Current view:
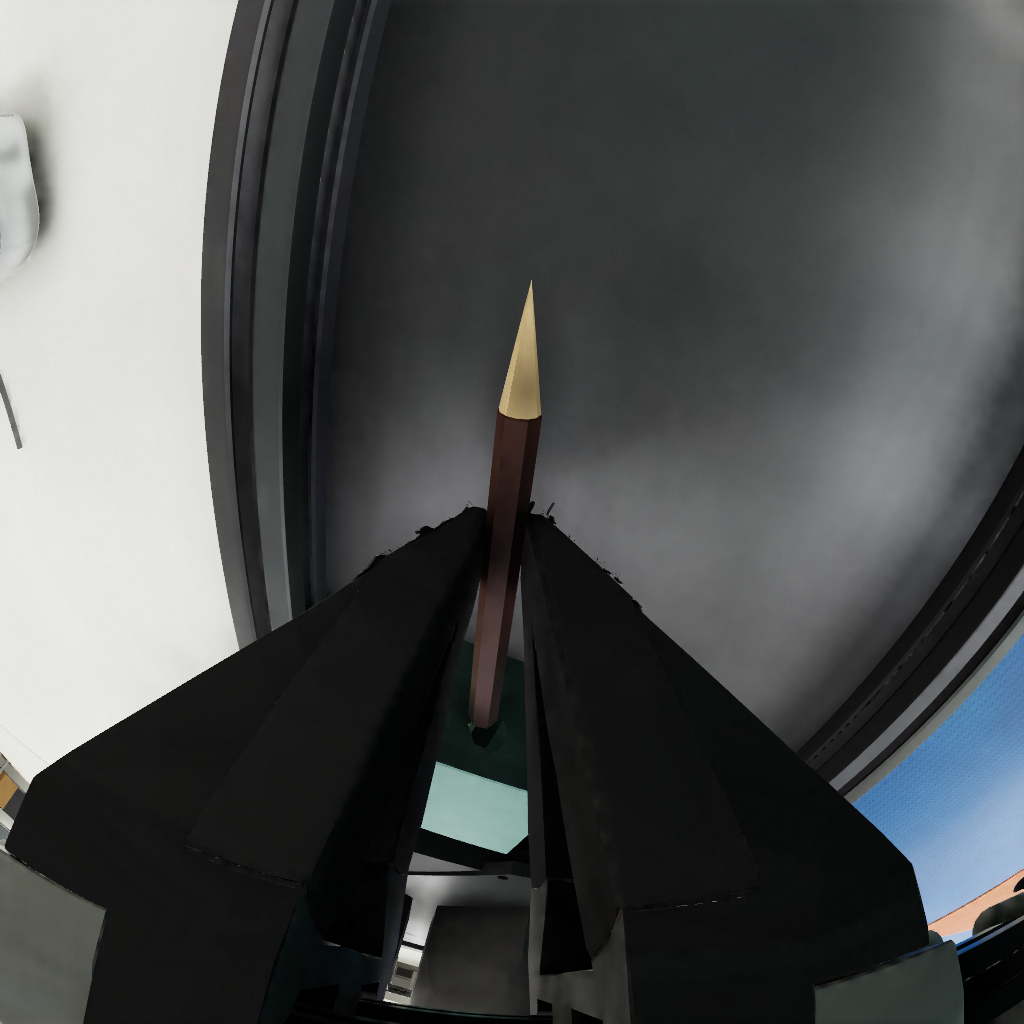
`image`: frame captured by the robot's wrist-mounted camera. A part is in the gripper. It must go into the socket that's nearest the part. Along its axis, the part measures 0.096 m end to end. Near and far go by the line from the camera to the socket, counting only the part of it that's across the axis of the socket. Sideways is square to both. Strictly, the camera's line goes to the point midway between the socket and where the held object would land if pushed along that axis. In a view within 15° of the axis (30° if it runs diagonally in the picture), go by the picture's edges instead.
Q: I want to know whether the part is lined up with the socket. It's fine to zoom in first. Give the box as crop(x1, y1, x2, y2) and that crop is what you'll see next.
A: crop(390, 610, 560, 780)
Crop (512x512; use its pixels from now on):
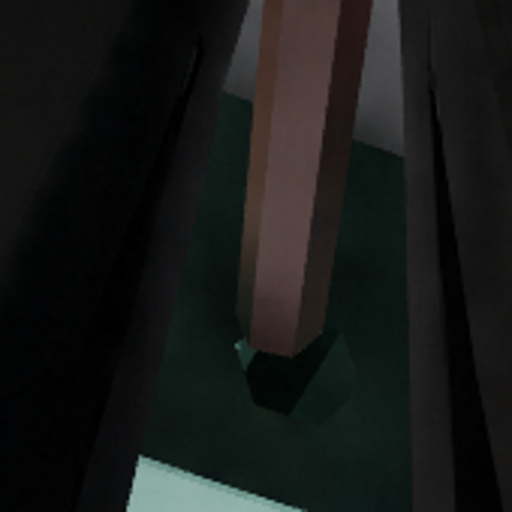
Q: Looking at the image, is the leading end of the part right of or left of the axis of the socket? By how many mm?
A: Left, 3 mm
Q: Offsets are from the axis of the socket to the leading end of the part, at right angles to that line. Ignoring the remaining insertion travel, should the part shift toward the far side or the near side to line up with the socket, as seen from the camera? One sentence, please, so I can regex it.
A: It should shift toward the near side.
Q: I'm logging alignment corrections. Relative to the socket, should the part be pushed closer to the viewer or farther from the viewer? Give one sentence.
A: It should be pushed closer to the viewer.
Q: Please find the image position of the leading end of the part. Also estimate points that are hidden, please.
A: [278, 325]
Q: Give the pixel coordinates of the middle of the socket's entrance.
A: [299, 367]
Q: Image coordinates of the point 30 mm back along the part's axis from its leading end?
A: [312, 63]
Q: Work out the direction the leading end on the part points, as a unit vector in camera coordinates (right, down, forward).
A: [-0.11, 0.84, 0.53]
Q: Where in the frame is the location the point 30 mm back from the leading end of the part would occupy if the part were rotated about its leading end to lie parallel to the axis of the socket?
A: [404, 94]
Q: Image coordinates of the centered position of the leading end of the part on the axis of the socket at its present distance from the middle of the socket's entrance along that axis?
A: [301, 363]
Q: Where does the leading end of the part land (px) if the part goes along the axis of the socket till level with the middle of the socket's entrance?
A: [276, 329]
